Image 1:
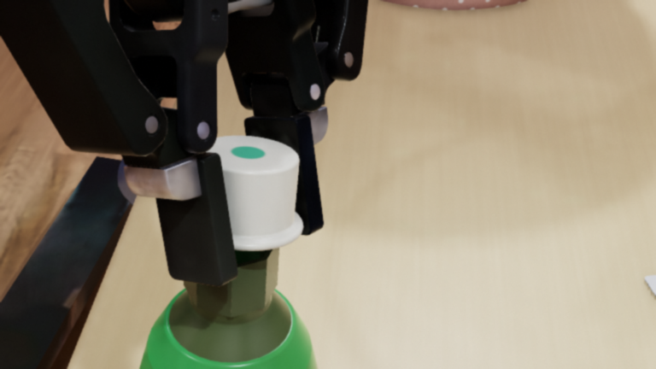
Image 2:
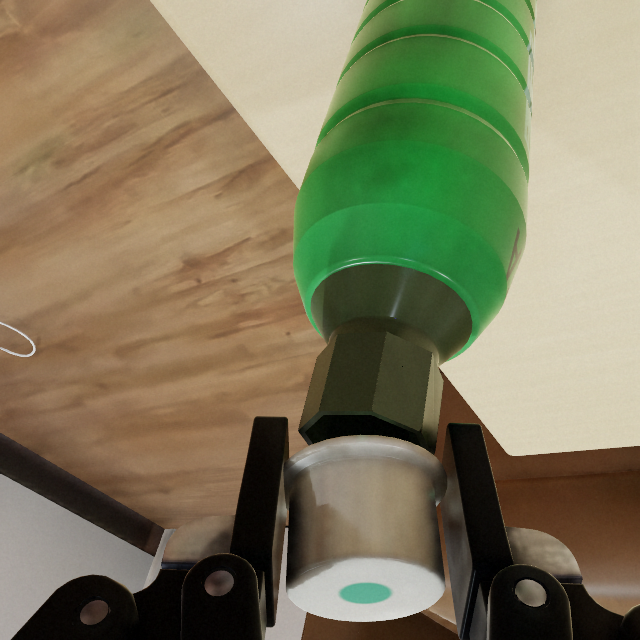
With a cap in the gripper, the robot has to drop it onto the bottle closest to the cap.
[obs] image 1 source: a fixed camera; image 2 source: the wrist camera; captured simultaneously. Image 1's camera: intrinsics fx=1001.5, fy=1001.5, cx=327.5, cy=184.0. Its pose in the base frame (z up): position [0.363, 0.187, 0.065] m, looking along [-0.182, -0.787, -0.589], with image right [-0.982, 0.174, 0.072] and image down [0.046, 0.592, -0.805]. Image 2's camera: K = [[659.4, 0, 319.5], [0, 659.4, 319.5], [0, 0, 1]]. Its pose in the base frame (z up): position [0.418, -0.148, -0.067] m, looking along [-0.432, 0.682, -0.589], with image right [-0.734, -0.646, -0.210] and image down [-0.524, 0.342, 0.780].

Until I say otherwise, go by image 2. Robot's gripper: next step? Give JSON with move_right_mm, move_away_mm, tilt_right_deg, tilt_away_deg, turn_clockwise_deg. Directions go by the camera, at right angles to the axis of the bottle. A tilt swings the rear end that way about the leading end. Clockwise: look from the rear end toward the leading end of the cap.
{"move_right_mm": -0.6, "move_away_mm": -4.0, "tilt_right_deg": -12, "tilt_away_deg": 8, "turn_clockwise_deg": 0}
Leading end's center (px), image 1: (242, 225)
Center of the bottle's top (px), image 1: (231, 237)
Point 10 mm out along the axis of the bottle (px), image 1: (232, 211)
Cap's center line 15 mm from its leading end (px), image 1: (246, 179)
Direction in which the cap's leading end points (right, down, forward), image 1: [-0.10, 0.92, 0.38]
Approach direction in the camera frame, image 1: [-0.07, 0.80, 0.59]
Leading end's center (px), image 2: (361, 482)
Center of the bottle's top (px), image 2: (365, 444)
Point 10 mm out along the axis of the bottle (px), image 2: (356, 488)
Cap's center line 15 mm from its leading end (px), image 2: (364, 550)
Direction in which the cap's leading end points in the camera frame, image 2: [0.00, -0.72, 0.70]
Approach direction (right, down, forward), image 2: [0.21, -0.78, 0.59]
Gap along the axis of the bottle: 0.0067 m
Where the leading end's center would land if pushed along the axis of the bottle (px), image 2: (366, 453)
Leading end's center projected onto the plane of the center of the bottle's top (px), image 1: (242, 242)
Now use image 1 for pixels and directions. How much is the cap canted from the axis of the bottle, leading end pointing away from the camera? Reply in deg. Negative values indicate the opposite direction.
-14
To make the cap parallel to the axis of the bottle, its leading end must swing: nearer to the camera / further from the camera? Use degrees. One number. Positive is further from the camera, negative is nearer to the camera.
14
